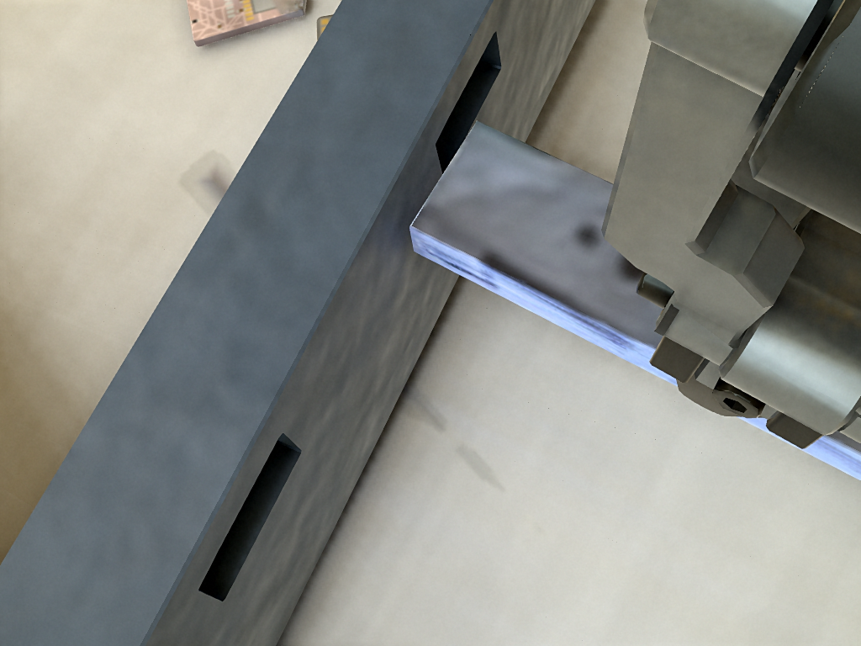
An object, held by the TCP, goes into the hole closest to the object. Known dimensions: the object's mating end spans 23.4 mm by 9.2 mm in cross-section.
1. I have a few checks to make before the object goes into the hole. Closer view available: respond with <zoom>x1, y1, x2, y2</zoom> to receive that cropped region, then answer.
<zoom>180, 0, 710, 530</zoom>
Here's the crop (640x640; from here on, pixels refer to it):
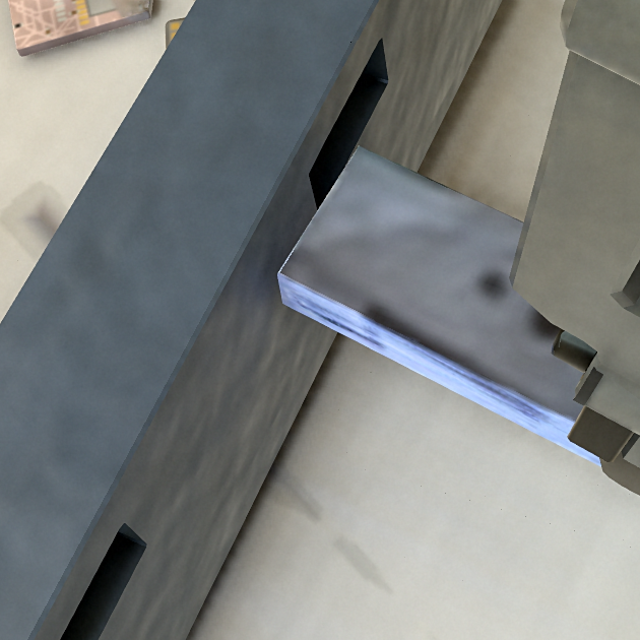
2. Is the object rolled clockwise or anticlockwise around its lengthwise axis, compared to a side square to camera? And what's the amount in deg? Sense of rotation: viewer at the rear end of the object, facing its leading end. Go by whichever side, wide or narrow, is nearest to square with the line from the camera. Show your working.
Across its leading end, its midline runs from [276, 287] to [360, 161]
Square to the camera, that would run from [284, 298] to [353, 145]
So it's rolled about 27° clockwise
Answer: clockwise, 27°
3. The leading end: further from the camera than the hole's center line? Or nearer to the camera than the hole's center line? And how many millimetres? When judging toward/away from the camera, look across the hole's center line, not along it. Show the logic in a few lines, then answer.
Leading end at [319, 222], hole at [350, 125]
Gap along the axis ≈ 2.2 mm
Pushed straight in, it lands at [305, 218]
Its miss has a component of 16.3 px nearer to the camera
Scale that way ≈ 2.35 px/mm
Offset = 16.3 / 2.35 = 6.9 mm
Answer: nearer, 6.9 mm
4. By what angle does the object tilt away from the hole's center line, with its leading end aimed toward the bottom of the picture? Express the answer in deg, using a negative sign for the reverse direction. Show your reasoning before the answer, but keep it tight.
Leading end at [319, 222]
30 mm back along its center line: [516, 313]
If it were straight, that would be at [525, 290]
The difference has a component of 24.6 px toward the bottom of the picture
At about 7.69 px/mm, that's 24.6 / 7.69 = 3.2 mm
Its rear end leans asin(3.2 / 30) = 6° that way, so its leading end points toward the top of the picture
Answer: -6
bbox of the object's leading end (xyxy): [272, 142, 361, 303]
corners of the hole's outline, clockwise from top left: [382, 33], [388, 82], [318, 216], [308, 173]
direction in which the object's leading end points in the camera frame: [-0.86, -0.43, 0.28]
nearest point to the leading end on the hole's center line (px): [364, 129]
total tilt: 6°
